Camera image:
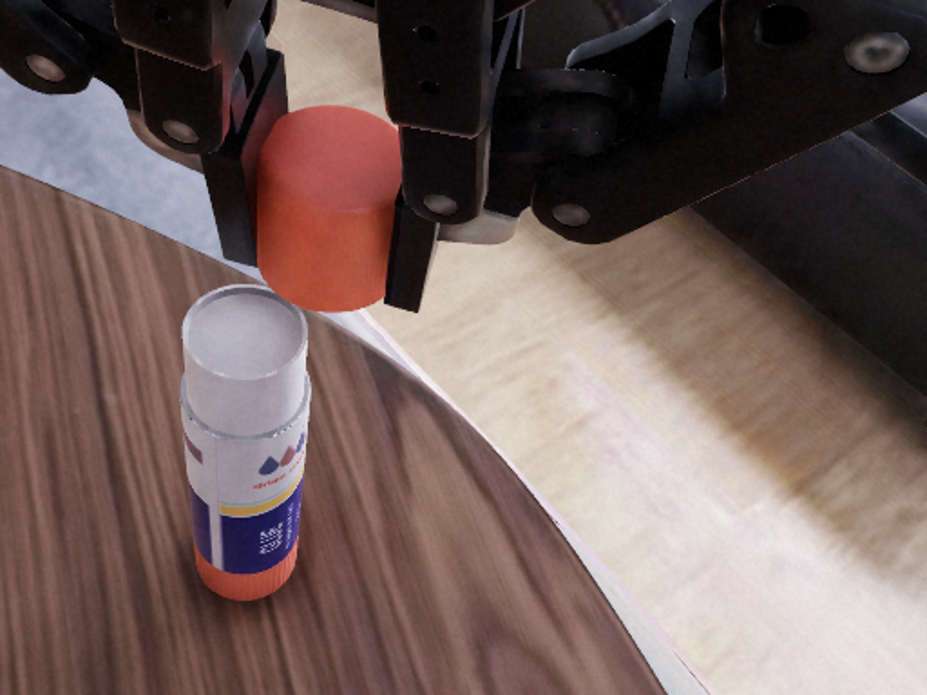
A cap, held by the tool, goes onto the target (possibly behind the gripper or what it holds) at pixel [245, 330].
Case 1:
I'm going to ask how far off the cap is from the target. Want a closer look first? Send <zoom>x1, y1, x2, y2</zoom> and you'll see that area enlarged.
<zoom>120, 70, 630, 580</zoom>
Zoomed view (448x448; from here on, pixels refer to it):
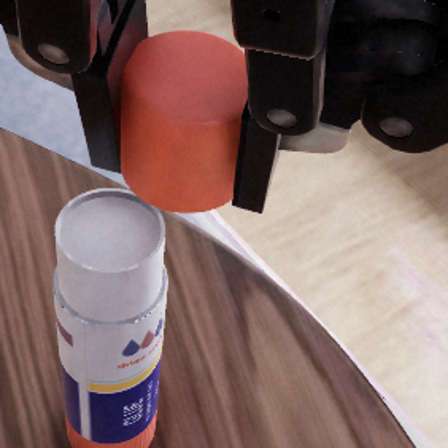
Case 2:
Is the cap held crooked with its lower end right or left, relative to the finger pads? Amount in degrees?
1° right
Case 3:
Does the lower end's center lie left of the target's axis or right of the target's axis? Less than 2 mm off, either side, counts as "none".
right
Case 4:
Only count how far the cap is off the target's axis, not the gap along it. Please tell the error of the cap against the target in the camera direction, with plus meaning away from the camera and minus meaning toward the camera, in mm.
+5 mm
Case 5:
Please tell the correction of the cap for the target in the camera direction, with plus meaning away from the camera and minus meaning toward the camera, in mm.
-5 mm
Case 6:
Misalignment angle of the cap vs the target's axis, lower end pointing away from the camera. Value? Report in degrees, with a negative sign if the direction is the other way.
0
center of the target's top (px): (110, 228)
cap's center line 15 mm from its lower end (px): (188, 113)
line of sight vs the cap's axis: 43°
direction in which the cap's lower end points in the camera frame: [-0.16, 0.61, 0.78]
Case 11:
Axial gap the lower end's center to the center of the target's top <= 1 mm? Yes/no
no
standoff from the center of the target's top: 17 mm
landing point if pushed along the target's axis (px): (180, 216)
